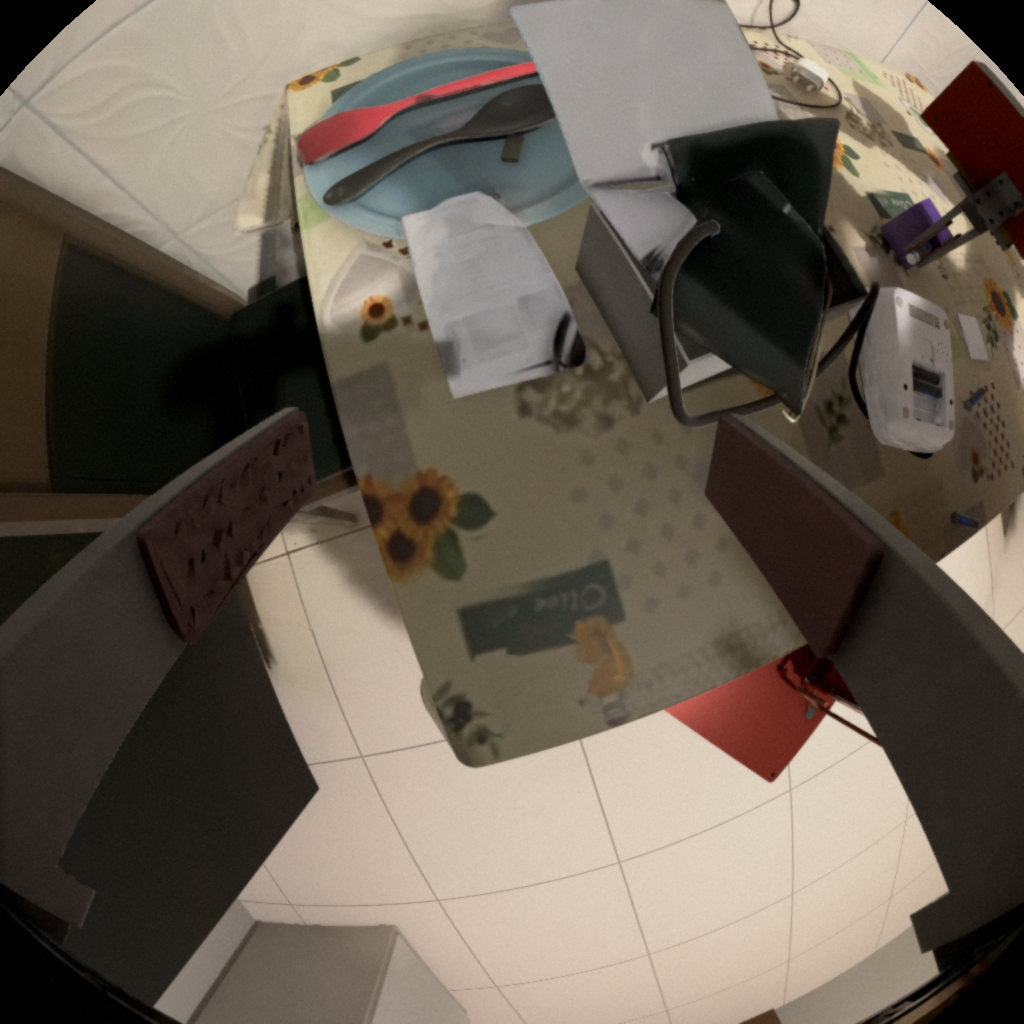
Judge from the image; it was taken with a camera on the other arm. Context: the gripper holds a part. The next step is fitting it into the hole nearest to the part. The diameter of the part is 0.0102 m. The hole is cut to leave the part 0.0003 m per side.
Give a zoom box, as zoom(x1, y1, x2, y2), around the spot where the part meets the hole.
zoom(870, 180, 970, 280)
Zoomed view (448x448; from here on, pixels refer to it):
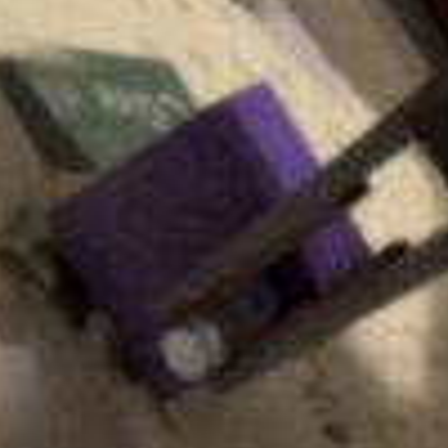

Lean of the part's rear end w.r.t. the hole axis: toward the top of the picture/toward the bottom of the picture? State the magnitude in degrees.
2° down

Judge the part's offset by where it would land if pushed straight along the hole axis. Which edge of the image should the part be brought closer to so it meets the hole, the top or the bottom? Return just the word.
top

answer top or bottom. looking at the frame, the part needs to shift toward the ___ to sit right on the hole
top

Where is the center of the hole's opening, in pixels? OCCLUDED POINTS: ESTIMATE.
(271, 279)

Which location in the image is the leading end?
(258, 297)

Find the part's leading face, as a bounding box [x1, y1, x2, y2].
[237, 273, 279, 320]

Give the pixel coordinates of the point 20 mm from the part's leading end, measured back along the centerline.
(226, 322)

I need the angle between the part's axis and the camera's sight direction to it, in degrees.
29

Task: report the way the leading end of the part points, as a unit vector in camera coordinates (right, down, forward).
[0.82, -0.57, -0.02]

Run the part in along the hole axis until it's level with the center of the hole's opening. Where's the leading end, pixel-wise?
(262, 294)
